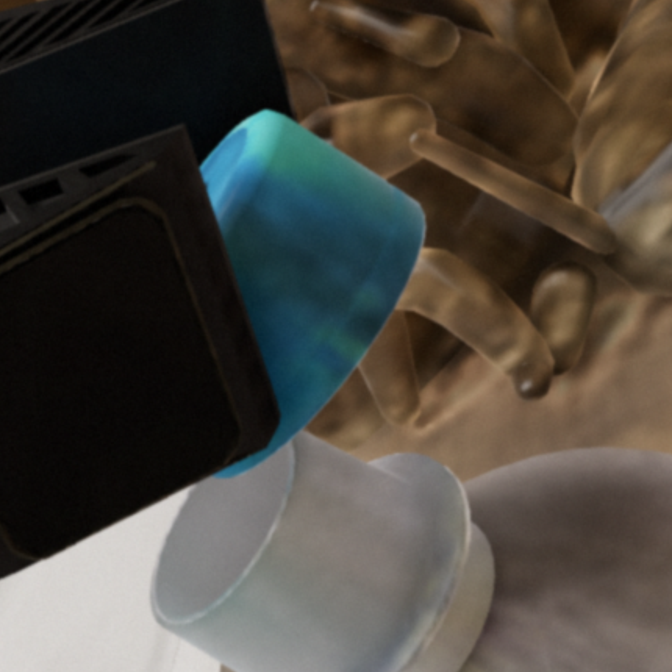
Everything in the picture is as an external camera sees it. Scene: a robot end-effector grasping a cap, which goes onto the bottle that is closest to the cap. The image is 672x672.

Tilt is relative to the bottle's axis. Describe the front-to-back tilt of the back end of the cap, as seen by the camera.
Leaning away from the camera
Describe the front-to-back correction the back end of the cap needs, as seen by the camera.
Leaning toward the camera
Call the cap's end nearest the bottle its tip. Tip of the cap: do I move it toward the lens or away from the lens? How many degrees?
Away from the lens, 6°
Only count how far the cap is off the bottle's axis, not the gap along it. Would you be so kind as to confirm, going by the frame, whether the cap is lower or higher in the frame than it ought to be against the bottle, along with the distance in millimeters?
Higher, 19.5 mm
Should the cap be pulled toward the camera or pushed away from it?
pushed
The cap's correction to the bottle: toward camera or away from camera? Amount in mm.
Away from camera, 3.5 mm.
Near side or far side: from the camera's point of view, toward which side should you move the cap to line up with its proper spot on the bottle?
Far side
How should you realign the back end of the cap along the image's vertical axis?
Tilt it down
